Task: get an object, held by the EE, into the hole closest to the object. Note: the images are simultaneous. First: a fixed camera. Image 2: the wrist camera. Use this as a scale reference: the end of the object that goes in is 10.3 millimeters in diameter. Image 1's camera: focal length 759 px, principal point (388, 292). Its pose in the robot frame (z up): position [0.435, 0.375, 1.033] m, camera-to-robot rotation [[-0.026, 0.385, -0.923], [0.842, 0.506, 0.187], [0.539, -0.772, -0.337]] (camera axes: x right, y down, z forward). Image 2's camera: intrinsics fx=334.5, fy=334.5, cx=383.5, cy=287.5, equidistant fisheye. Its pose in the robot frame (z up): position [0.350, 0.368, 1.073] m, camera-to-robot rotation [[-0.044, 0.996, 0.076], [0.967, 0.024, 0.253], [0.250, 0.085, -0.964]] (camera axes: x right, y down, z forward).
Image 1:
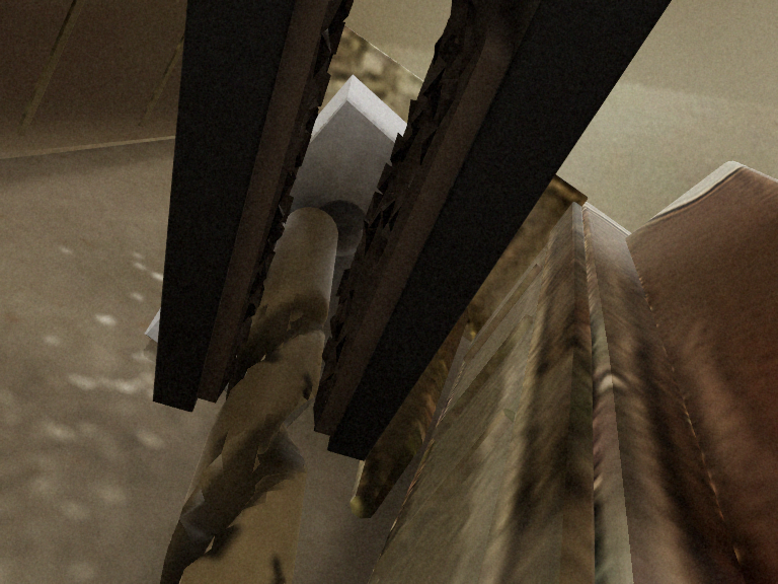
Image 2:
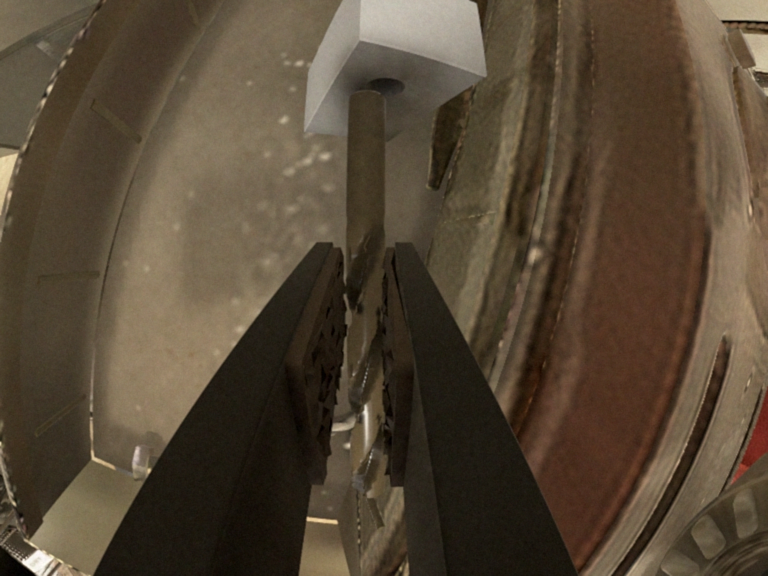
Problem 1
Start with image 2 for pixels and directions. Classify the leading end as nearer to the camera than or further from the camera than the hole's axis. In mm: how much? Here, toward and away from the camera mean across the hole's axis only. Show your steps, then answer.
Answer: Image 2: leading end at (366, 97), hole at (385, 87)
Image 1: leading end at (310, 232), hole at (340, 228)
Let g be the gap along the axis, d the offset away from image 2's camera, and s the offset to the right in image 2
s ≈ -5.1 mm
In image 2 it looks 2.9 mm out along the axis: 0.87 g + 0.49 d + 0.01 s = 2.9
In image 1 it looks 1.6 mm out along the axis: 0.33 g + 0.93 d + 0.17 s = 1.6
Solving: g = 2.4 mm, d = 1.8 mm
So: further, 1.8 mm
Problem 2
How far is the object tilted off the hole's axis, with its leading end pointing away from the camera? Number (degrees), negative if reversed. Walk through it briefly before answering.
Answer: If it were straight, the object would be seen about 62° from end-on
It's seen about 61° from end-on
Its rear end leans 62 - 61 = 1° nearer to the camera, so its leading end points further from the camera
So: +1
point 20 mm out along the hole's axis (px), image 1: (334, 269)
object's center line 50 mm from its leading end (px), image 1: (278, 362)
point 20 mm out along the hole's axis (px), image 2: (385, 152)
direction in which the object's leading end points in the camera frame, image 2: [0.00, -1.00, -0.07]
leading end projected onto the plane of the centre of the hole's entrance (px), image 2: (367, 90)
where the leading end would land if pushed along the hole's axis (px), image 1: (311, 228)
